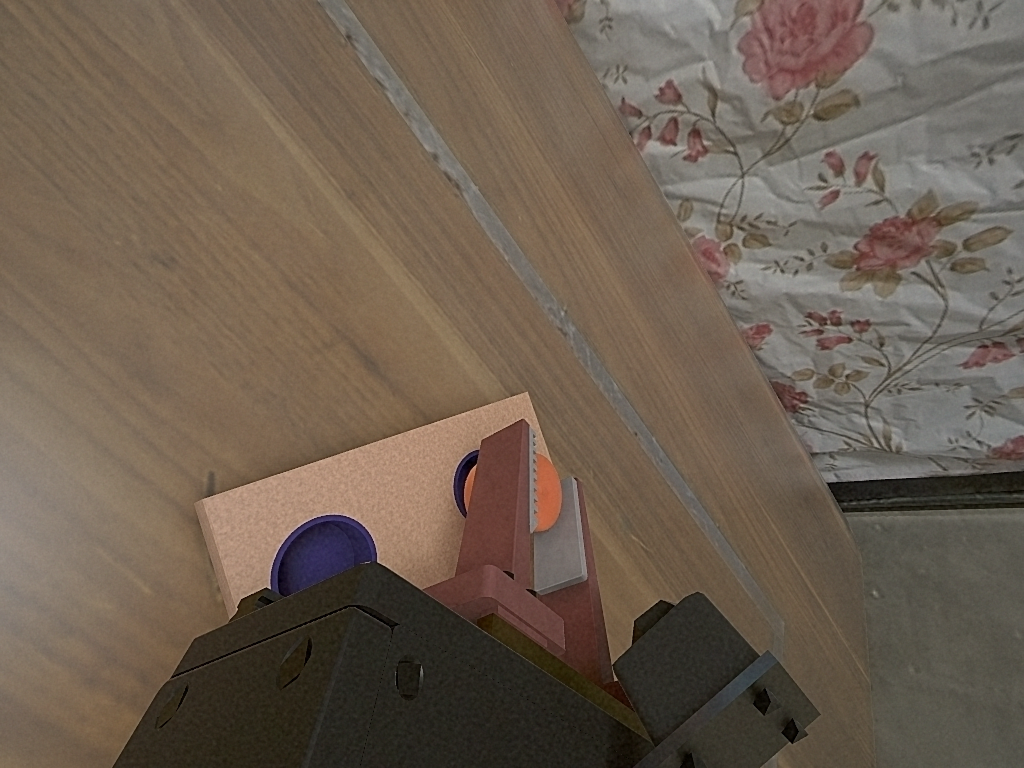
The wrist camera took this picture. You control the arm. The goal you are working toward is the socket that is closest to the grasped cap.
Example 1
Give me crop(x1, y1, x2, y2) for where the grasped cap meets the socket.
crop(390, 400, 570, 580)
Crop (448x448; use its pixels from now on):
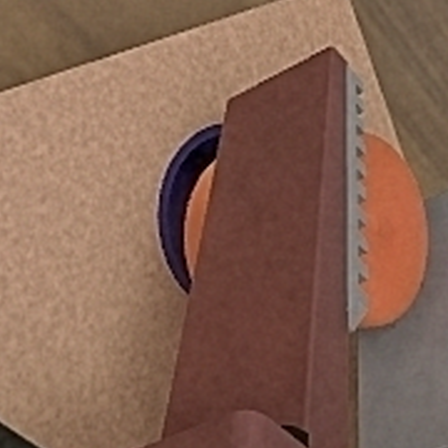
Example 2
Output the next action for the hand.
Tilt the grasped cap's tail end 9 degrees toward the viewer, pivoting on its leading end. Move the grasped cap 3.8 mm toward the top of the picture and 6.8 mm away from the viewer. Then push it straight in.
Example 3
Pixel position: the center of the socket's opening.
(237, 217)
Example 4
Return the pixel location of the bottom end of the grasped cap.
(248, 240)
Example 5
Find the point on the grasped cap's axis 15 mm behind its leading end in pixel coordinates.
(323, 231)
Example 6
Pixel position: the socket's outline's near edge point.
(167, 225)
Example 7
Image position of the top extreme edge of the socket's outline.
(228, 133)
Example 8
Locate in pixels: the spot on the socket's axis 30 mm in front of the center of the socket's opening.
(362, 200)
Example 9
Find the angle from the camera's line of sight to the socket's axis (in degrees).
38
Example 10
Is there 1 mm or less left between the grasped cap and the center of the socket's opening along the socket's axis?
no
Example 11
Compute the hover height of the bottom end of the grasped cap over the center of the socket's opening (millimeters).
11.0
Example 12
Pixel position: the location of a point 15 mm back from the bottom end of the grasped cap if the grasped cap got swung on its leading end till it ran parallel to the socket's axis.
(313, 233)
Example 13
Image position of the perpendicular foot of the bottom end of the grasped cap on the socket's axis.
(279, 211)
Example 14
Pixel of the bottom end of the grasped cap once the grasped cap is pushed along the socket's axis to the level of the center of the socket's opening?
(206, 245)
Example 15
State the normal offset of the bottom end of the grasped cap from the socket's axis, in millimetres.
7.8
